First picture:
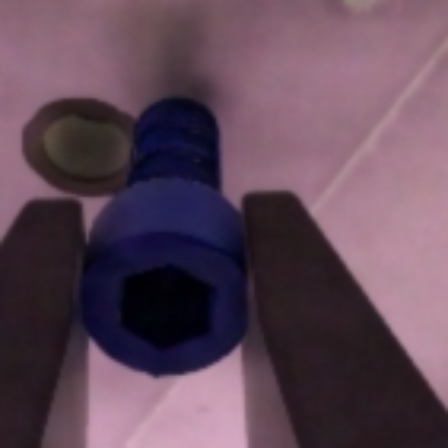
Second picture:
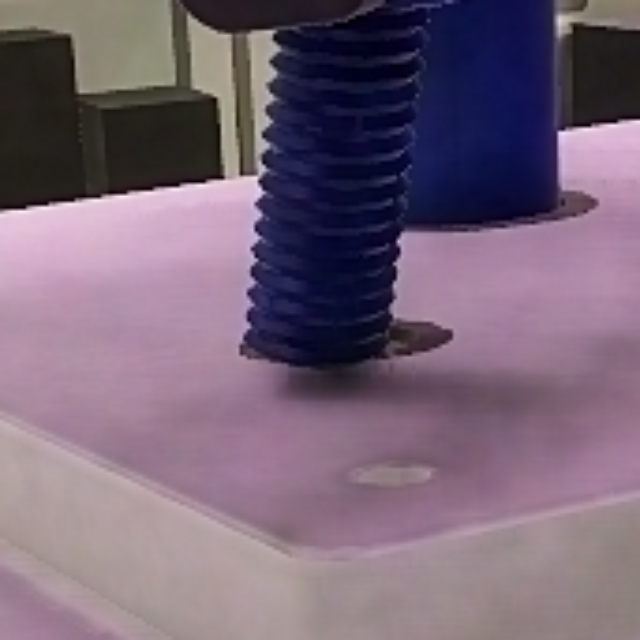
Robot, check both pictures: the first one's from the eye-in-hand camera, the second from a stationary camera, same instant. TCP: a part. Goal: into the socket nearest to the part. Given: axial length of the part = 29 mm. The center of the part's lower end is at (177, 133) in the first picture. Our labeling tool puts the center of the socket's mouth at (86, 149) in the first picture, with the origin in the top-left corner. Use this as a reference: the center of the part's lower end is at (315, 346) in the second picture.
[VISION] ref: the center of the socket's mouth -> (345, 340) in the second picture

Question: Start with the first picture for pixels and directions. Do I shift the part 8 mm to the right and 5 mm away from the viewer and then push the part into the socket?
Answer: No. That move goes the wrong way. Swing the part's rear end 13 degrees away from the viewer, pivoting on its leading end. Shift the part 8 mm to the left and 5 mm away from the viewer. Then slide it straight in.
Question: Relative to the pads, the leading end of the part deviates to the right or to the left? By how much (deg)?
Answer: 4 degrees right
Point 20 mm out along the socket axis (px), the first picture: (54, 301)
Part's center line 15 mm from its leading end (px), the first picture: (169, 213)
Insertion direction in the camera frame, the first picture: [0.02, -0.60, 0.80]
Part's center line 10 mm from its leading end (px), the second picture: (336, 173)
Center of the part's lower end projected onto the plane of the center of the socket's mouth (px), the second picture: (317, 377)
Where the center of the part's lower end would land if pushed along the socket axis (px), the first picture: (178, 121)
